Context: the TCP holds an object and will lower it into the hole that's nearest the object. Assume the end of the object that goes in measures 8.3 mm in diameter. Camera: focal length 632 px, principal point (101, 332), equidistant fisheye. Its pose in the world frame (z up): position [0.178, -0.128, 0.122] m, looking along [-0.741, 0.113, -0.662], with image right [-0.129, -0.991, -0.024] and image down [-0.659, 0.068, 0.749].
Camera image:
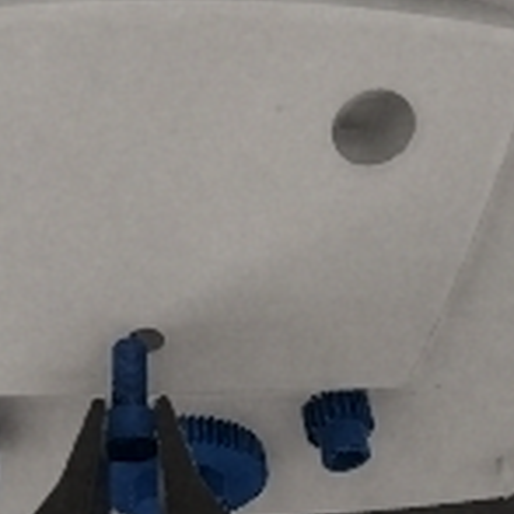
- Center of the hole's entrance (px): (145, 341)
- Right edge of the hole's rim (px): (164, 340)
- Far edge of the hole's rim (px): (145, 353)
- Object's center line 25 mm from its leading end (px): (130, 436)
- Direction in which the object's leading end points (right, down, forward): [0.02, -0.77, 0.64]
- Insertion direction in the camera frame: [0.02, -0.75, 0.66]
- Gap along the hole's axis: 1 mm
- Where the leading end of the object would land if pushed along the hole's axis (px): (130, 345)

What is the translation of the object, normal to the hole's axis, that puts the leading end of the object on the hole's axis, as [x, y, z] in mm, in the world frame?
[1.3, -4.0, 0.0]

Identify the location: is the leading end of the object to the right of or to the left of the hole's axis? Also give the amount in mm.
Left, 4 mm

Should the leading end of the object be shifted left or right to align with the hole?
Right

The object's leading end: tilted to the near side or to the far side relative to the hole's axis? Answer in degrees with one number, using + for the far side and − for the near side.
-2.0

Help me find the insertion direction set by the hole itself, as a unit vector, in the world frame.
[0.00, 0.00, -1.00]

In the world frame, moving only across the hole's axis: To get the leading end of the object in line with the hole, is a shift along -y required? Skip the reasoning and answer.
Yes
